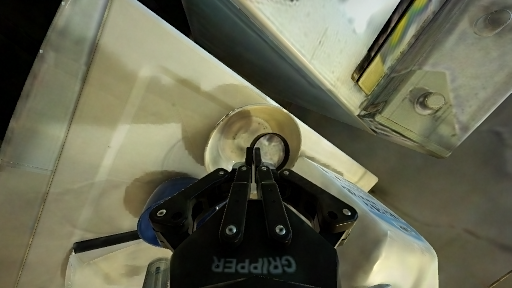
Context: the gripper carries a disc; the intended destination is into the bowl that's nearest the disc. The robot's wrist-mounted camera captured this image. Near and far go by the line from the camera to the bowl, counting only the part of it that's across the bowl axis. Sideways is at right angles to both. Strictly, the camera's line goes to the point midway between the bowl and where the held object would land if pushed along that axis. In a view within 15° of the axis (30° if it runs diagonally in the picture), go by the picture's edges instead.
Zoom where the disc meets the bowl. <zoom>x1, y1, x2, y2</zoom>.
<zoom>180, 10, 380, 210</zoom>
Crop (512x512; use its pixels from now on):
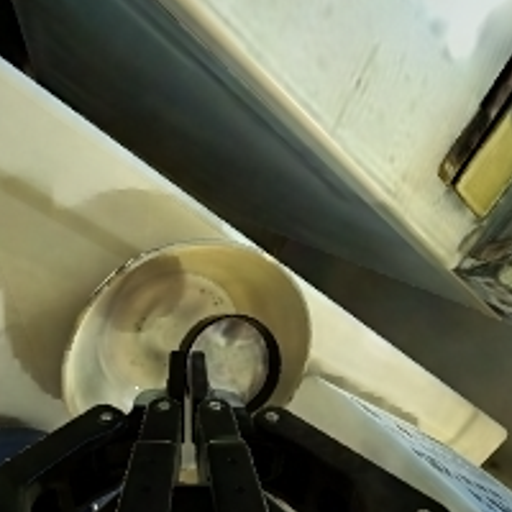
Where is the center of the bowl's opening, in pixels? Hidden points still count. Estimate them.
(199, 371)
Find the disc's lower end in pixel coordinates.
(223, 363)
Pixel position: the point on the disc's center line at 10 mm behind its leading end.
(232, 366)
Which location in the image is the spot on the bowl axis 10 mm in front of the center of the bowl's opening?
(205, 381)
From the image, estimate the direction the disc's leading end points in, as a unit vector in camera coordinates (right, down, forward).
[-0.32, -0.11, 0.94]
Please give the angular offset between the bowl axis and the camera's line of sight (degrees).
37
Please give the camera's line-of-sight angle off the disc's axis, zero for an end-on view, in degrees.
25
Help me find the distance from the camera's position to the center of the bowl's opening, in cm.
20.8 cm
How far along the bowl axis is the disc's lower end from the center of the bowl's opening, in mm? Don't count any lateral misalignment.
16.5 mm
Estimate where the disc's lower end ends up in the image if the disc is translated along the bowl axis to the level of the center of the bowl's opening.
(211, 348)
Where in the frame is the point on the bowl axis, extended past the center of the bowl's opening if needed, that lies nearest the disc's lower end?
(210, 388)
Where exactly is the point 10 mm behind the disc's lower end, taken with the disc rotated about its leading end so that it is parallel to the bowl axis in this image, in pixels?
(231, 373)
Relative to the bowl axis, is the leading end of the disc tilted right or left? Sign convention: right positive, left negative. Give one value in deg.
-11
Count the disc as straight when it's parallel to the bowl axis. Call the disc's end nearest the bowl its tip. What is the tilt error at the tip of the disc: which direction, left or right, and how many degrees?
Left, 11°
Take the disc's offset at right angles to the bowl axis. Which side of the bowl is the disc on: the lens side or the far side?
the lens side
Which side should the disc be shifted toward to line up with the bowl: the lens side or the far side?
the far side
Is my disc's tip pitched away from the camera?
Yes.
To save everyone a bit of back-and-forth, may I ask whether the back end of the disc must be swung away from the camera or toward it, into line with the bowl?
Away
